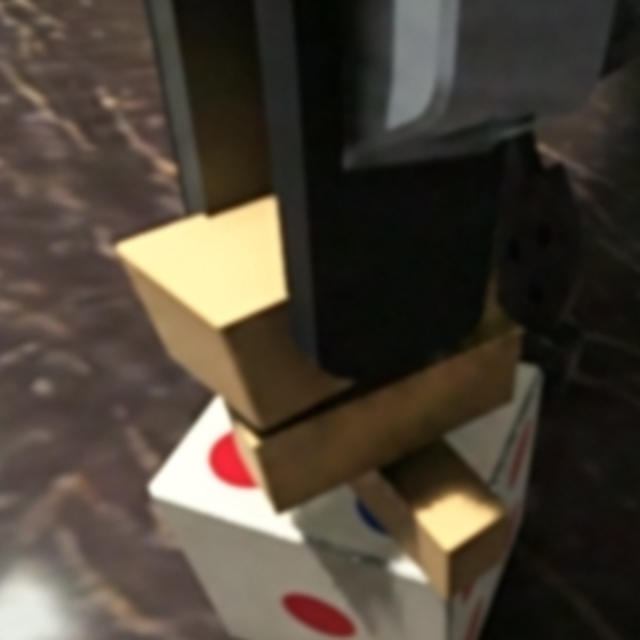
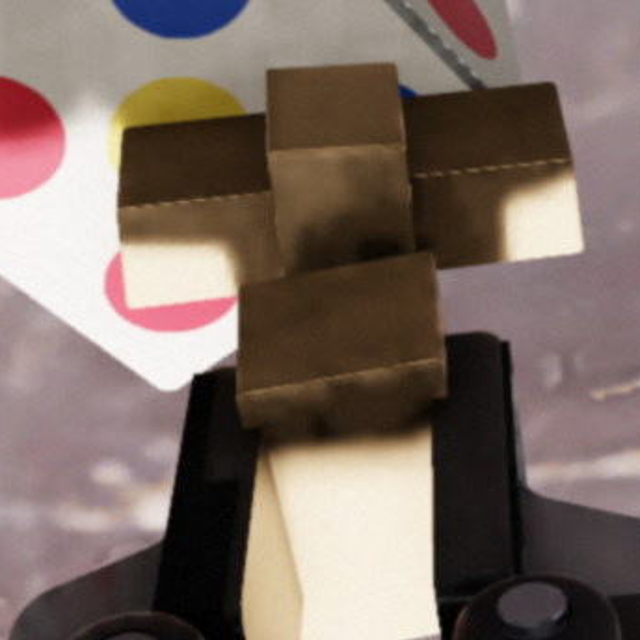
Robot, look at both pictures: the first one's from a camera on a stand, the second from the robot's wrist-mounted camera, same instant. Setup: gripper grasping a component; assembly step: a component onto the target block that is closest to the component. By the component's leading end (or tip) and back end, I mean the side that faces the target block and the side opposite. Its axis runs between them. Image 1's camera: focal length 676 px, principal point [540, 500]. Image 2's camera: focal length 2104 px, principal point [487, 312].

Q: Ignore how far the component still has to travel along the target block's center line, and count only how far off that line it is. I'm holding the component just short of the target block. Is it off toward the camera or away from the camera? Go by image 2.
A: It's off away from the camera.

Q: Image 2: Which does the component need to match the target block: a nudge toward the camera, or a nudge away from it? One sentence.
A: It needs a nudge toward the camera.

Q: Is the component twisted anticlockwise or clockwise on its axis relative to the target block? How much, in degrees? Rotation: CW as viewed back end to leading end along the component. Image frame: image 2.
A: Anticlockwise, 4°

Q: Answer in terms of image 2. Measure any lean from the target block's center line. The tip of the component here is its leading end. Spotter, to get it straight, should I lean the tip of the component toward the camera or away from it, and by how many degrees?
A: Away from the camera, 3°
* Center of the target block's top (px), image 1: [379, 353]
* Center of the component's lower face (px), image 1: [342, 330]
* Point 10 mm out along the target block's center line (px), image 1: [373, 290]
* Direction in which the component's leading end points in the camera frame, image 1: [-0.05, 0.59, 0.80]
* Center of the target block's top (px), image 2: [357, 329]
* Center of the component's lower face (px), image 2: [363, 406]
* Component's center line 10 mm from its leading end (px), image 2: [367, 483]
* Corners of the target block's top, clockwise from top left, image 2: [261, 155], [408, 140], [440, 482], [312, 495]
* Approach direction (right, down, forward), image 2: [-0.10, -0.62, 0.78]
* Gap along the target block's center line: 6 mm
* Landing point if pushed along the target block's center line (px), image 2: [360, 367]
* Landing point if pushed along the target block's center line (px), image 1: [347, 365]

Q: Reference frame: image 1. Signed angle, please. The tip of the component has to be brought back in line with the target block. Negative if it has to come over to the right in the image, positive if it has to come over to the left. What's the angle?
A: 3°

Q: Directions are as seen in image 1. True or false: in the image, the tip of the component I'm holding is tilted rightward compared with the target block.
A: True
